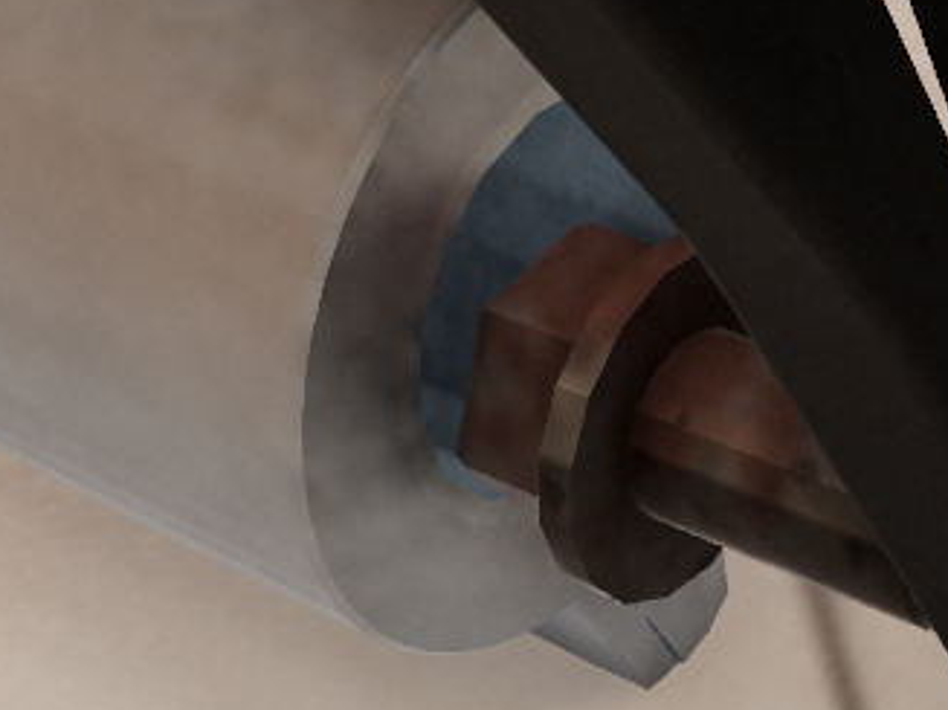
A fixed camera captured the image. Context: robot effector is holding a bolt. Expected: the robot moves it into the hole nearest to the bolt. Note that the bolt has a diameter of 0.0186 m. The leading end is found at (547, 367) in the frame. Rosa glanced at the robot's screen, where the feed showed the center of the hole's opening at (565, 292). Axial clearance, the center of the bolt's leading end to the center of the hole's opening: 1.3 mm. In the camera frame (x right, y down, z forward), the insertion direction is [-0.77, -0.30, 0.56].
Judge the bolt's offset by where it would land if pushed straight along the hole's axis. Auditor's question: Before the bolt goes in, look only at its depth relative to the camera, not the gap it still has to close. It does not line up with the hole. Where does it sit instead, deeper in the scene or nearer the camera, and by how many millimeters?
Nearer the camera, 0.9 mm
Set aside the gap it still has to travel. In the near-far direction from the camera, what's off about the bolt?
It's too near the camera.
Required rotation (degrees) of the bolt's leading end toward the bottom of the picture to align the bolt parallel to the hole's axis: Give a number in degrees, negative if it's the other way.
-1
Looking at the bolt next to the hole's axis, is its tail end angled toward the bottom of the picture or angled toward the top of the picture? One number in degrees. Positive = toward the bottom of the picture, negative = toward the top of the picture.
-1
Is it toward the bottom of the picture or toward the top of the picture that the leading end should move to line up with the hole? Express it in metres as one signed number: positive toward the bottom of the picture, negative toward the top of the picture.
-0.0039
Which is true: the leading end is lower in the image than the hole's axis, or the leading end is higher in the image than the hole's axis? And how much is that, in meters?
0.0039 m lower
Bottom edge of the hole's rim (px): (478, 498)
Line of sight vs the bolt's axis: 57°
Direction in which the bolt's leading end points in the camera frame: [-0.78, -0.28, 0.56]
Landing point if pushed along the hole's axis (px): (527, 359)
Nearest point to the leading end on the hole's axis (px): (585, 300)
